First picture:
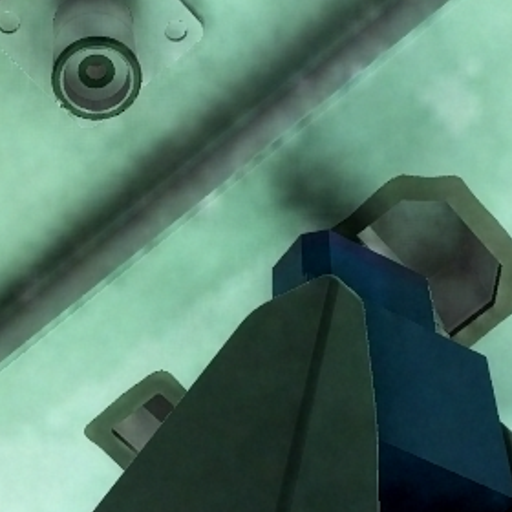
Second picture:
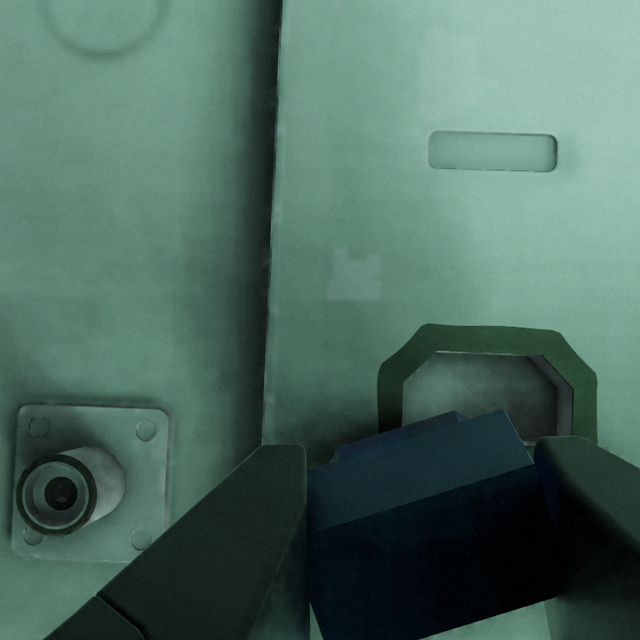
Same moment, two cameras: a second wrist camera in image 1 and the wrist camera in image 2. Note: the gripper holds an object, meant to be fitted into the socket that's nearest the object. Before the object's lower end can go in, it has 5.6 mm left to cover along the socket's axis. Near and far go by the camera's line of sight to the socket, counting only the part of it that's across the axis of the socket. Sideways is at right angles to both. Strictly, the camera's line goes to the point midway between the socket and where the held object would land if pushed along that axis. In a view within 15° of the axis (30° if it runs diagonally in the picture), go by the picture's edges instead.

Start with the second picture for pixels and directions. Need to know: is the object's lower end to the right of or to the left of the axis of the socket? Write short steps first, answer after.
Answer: Leading end at (407, 462), socket at (489, 398)
Gap along the axis ≈ 5.6 mm
Pushed straight in, it lands at (405, 458)
Its miss has a component of 84.3 px to the left
Scale that way ≈ 9.26 px/mm
Offset = 84.3 / 9.26 = 9.1 mm
=> left
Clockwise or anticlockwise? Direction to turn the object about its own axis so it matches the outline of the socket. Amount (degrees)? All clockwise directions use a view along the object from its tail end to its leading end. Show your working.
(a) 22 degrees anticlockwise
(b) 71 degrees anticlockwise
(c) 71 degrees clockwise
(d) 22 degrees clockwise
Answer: Across its leading end, its midline runs from (331, 486) to (483, 438)
Matched to the socket, that would run from (327, 457) to (486, 467)
So it's rolled about 22° anticlockwise
=> d
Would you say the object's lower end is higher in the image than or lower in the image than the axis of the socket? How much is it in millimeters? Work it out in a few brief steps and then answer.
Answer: Leading end at (407, 462), socket at (489, 398)
Gap along the axis ≈ 5.6 mm
Pushed straight in, it lands at (405, 458)
Its miss has a component of 61.0 px toward the bottom of the picture
Scale that way ≈ 9.28 px/mm
Offset = 61.0 / 9.28 = 6.6 mm
=> lower, 6.6 mm
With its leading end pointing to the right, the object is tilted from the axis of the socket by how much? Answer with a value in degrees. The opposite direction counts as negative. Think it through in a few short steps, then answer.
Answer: Leading end at (407, 462)
20 mm back along its center line: (424, 535)
If it were straight, that would be at (413, 478)
The difference has a component of 11.5 px to the right
At about 11.46 px/mm, that's 11.5 / 11.46 = 1.0 mm
Its tail end leans asin(1.0 / 20) = 3° that way, so its leading end points to the left
=> -3
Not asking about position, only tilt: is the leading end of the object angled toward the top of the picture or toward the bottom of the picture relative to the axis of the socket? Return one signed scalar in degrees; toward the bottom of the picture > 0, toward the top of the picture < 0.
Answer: -15
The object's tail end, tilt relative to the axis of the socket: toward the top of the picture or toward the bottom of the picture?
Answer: down
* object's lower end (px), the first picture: (357, 276)
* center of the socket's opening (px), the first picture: (440, 262)
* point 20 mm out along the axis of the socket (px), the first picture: (503, 370)
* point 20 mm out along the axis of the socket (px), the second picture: (510, 401)
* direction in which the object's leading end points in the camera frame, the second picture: [-0.02, -0.20, 0.98]
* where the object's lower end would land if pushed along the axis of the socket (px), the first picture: (345, 249)
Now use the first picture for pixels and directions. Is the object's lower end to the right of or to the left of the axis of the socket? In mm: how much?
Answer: left, 8.8 mm
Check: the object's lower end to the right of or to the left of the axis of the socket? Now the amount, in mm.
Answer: left, 8.8 mm
